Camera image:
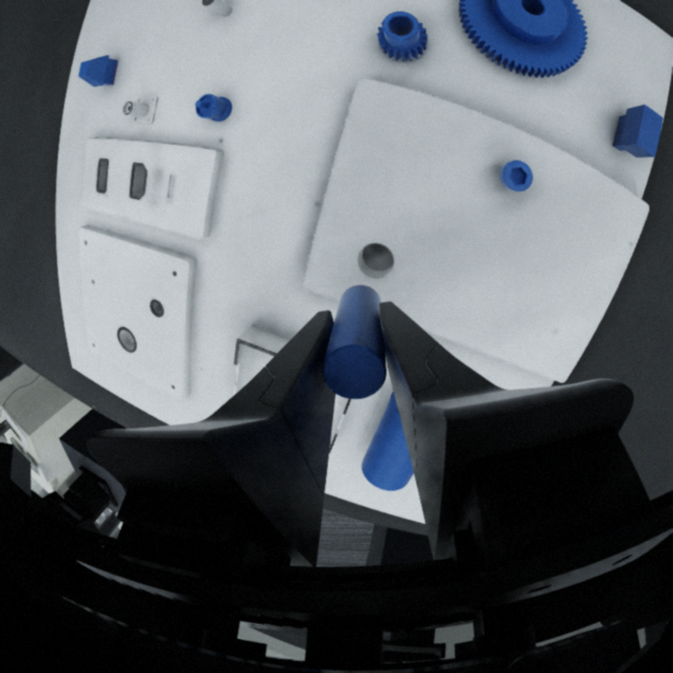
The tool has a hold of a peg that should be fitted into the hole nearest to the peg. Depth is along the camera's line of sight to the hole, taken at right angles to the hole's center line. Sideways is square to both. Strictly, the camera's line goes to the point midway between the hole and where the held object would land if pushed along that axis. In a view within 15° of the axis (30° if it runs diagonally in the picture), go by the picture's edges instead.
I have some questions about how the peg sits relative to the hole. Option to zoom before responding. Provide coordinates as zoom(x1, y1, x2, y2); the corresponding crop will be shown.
zoom(210, 180, 430, 400)
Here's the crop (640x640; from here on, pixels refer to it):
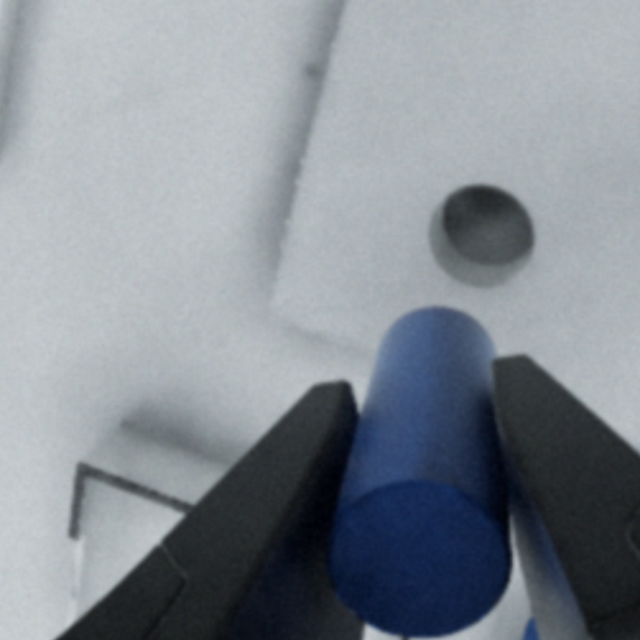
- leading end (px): (436, 363)
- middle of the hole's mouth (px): (481, 237)
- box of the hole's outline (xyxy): [429, 185, 533, 287]
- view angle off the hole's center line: 15°
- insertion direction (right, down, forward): [0.23, -0.43, 0.87]
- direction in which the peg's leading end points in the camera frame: [0.08, -0.43, 0.90]

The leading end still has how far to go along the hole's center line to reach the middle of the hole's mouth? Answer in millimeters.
Unclear from nearly end-on: probably 20 to 37 mm. A look from the side would settle it.

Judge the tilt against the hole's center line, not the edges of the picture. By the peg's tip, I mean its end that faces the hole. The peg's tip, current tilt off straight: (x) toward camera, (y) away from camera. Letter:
y

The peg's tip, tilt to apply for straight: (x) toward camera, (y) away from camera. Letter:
x

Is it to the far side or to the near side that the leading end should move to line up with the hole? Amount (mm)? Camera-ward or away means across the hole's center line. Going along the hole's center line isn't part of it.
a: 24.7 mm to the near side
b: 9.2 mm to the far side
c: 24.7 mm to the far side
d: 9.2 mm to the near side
d

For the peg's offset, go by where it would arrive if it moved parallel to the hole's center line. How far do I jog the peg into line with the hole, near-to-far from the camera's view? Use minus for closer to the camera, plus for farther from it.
-9.2 mm

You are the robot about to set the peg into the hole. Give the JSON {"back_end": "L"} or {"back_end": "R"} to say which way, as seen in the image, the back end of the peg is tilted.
{"back_end": "R"}

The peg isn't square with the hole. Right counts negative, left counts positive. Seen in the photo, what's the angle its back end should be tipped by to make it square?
8°
